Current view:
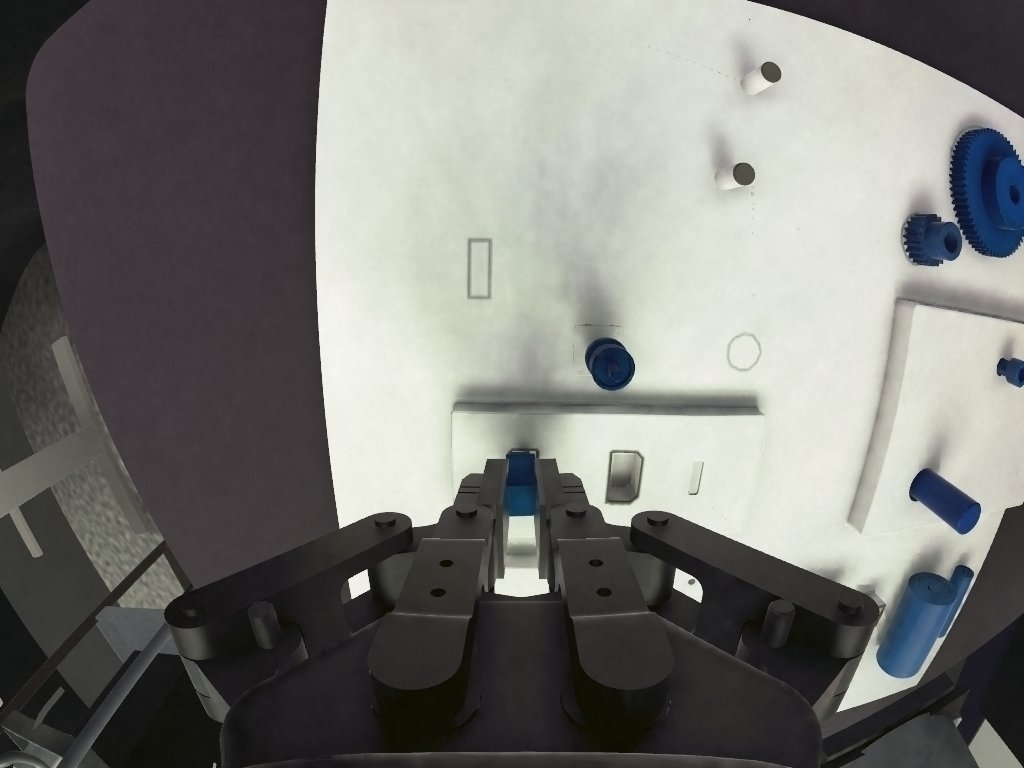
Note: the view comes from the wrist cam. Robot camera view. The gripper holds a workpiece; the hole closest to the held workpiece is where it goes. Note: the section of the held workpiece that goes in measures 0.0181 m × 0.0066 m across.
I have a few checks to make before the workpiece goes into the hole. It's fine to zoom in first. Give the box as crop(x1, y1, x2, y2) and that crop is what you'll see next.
crop(460, 420, 600, 560)
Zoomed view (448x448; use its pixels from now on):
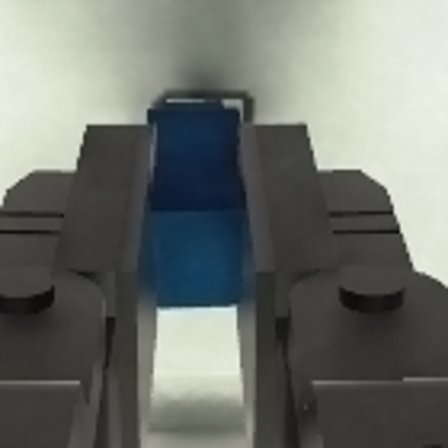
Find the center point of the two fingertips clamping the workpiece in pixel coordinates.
(196, 243)
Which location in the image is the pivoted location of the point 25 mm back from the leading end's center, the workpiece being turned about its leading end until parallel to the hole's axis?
(202, 297)
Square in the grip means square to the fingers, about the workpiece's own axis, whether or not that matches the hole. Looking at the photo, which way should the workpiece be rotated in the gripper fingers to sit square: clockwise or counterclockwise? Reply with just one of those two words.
clockwise
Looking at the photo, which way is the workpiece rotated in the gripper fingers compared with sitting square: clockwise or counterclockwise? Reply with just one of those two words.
counterclockwise
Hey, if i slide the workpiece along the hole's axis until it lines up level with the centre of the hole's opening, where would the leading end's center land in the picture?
(199, 160)
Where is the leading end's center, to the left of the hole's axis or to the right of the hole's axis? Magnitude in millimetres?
left, 0.3 mm
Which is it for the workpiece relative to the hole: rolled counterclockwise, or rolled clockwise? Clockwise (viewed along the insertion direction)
counterclockwise
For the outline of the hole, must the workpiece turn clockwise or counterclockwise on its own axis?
clockwise
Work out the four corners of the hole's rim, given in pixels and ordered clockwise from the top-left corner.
(165, 98), (243, 99), (238, 261), (163, 260)
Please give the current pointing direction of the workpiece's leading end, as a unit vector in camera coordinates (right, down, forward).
[0.01, -0.10, 0.99]
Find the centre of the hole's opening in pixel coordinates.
(202, 182)
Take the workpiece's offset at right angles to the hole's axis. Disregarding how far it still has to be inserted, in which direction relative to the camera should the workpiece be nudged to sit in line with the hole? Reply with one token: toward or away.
away
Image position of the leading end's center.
(199, 179)
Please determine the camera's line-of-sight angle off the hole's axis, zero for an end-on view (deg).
27 degrees
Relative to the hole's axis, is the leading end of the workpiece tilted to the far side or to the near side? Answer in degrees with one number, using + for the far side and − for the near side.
10
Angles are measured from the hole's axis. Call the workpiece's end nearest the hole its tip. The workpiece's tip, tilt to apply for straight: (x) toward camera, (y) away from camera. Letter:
x
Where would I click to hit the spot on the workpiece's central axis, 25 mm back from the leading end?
(202, 255)
